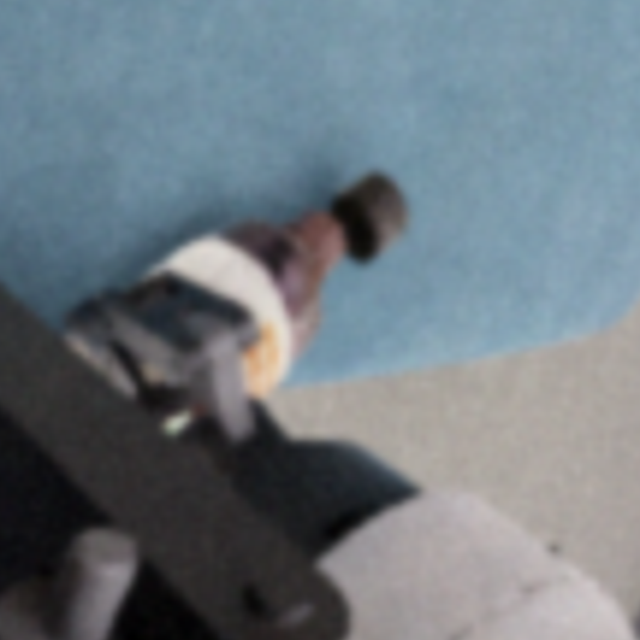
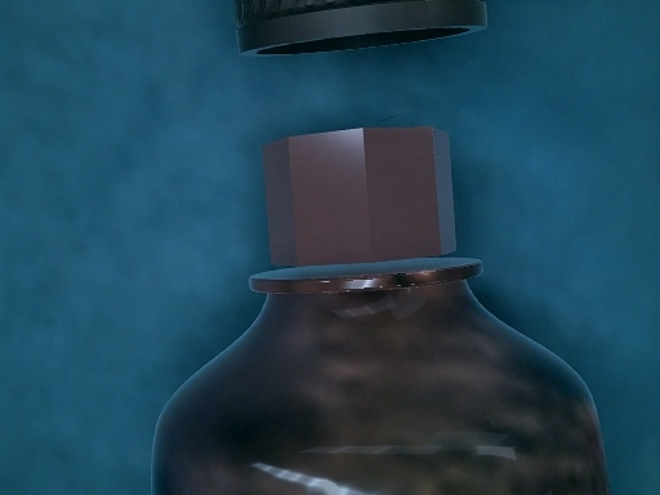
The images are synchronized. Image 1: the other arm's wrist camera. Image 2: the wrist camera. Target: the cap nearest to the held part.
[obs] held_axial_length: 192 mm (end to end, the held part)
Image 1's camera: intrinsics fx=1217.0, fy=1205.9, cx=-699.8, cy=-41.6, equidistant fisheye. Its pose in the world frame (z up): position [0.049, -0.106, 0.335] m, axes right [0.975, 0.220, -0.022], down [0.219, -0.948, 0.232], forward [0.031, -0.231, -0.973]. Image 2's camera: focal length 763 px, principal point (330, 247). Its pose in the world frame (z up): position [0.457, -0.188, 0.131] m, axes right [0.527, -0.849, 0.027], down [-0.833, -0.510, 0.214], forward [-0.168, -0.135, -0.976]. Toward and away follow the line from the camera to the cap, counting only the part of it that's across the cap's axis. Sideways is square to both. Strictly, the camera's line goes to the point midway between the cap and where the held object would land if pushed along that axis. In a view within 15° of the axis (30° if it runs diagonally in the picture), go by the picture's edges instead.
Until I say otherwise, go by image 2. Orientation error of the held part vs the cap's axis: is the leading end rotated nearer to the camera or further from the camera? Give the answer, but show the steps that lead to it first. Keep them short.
Leading end at (355, 139)
30 mm back along its center line: (371, 358)
If it were straight, that would be at (376, 349)
The difference has a component of 11.6 px nearer to the camera
At about 2.41 px/mm, that's 11.6 / 2.41 = 4.8 mm
Its tail end leans asin(4.8 / 30) = 9° that way, so its leading end points further from the camera
Answer: Further

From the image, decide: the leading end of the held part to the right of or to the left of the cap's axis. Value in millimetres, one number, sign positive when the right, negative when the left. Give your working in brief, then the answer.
Leading end at (355, 139), cap at (362, 41)
Gap along the axis ≈ 12.3 mm
Pushed straight in, it lands at (346, 46)
Its miss has a component of 16.0 px to the left
Scale that way ≈ 7.79 px/mm
Offset = 16.0 / 7.79 = 2.1 mm
Answer: -2.1

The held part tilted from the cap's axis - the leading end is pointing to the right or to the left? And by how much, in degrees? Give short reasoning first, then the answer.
Leading end at (355, 139)
30 mm back along its center line: (371, 358)
If it were straight, that would be at (376, 349)
The difference has a component of 4.7 px to the left
At about 7.13 px/mm, that's 4.7 / 7.13 = 0.7 mm
Its tail end leans asin(0.7 / 30) = 1° that way, so its leading end points to the right
Answer: 1° right
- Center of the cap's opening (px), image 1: (353, 229)
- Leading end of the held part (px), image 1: (322, 235)
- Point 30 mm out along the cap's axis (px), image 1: (300, 268)
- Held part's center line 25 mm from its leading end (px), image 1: (284, 269)
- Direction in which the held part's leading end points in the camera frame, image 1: [0.91, -0.41, 0.06]
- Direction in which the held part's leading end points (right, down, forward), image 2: [-0.07, -1.00, -0.04]
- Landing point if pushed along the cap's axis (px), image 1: (343, 219)
